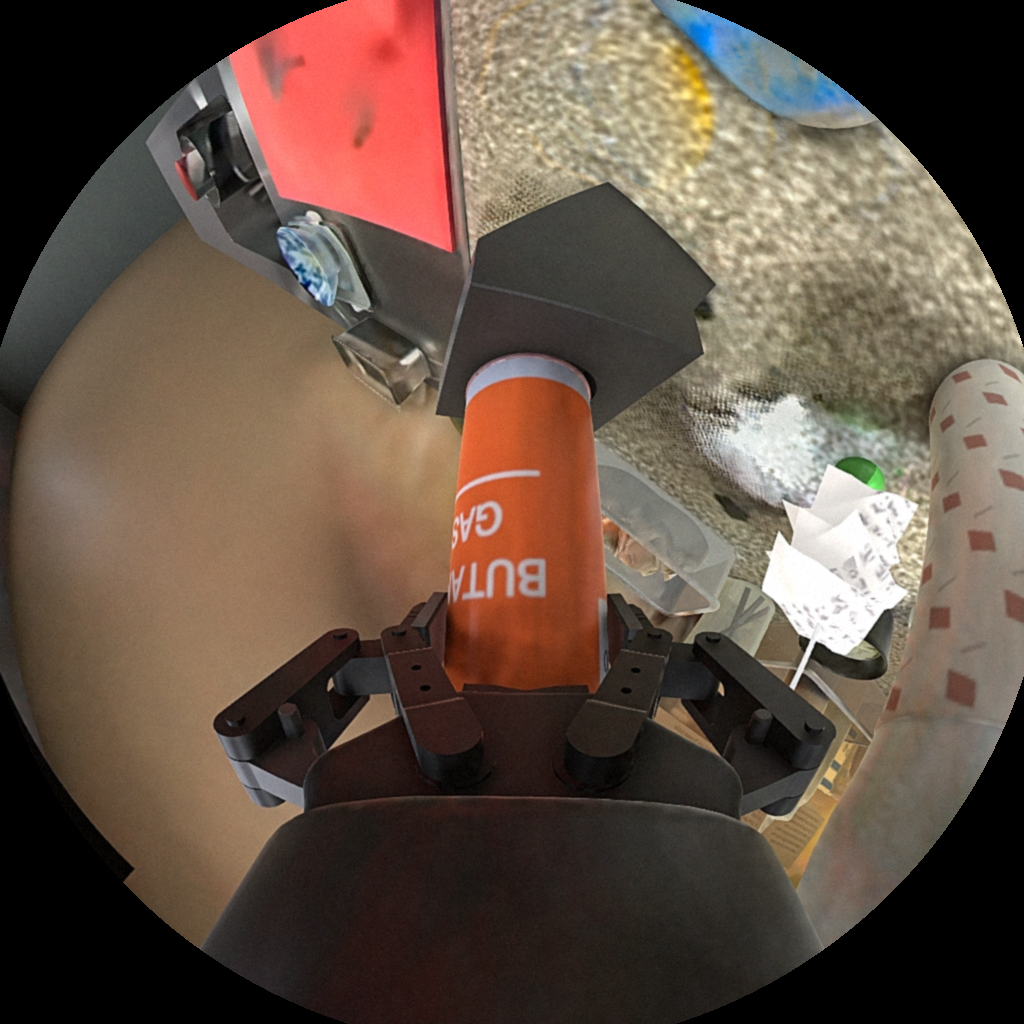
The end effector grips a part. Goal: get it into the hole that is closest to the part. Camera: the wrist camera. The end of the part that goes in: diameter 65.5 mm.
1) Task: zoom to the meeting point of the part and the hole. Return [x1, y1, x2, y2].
[230, 140, 840, 750]
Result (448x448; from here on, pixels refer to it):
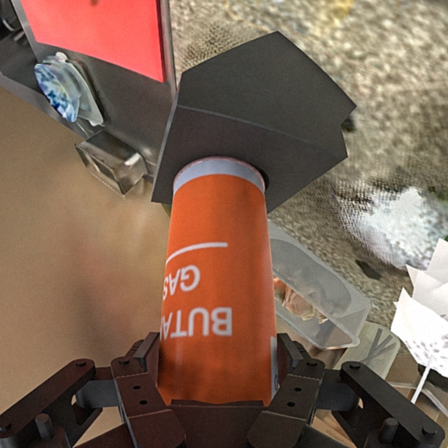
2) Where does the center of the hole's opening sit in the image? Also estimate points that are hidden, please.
x=224, y=183
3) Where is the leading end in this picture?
x=218, y=189
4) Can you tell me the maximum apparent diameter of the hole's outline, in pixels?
90
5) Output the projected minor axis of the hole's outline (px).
44
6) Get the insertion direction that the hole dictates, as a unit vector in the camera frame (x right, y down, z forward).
[0.04, -0.98, 0.18]
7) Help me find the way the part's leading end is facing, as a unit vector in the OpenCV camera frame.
[0.02, -0.91, 0.41]
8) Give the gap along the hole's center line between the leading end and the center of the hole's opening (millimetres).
7.6
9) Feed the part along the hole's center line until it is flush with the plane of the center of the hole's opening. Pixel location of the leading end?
x=219, y=180
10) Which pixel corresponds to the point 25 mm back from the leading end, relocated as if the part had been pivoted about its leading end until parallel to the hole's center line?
x=217, y=220
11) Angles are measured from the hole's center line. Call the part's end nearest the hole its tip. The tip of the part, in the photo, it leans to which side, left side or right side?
left
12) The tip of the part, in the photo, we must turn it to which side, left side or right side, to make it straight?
right
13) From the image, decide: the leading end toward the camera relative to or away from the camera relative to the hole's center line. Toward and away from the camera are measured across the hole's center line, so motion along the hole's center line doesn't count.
Toward
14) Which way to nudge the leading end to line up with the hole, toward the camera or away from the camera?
Away
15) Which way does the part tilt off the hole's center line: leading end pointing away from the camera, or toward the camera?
Away
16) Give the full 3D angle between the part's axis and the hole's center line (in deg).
14
